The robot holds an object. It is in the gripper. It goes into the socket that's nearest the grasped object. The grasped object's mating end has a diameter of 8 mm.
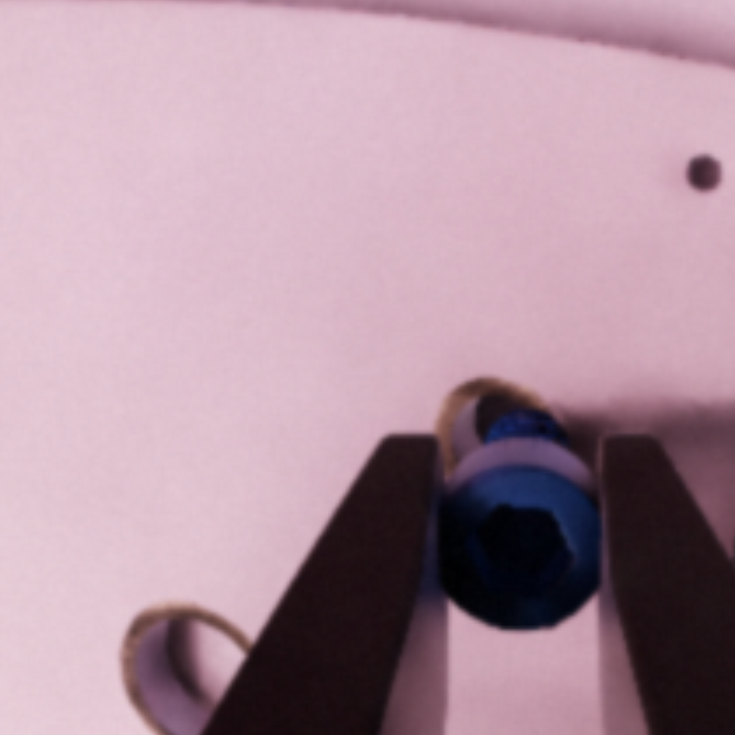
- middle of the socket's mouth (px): (496, 441)
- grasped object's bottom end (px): (527, 448)
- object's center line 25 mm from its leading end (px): (520, 537)
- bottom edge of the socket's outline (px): (497, 488)
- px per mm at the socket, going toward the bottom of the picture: 10.0
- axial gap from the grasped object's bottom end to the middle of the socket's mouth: 1 mm
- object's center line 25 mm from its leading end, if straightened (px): (450, 530)
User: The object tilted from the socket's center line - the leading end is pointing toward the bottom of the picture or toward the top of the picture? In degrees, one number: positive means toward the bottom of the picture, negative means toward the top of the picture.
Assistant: -1
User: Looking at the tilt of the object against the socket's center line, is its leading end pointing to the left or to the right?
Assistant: left
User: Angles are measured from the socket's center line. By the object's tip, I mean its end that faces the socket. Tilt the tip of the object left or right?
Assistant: Right
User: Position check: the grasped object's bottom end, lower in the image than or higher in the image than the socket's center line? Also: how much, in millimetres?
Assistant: 0 mm
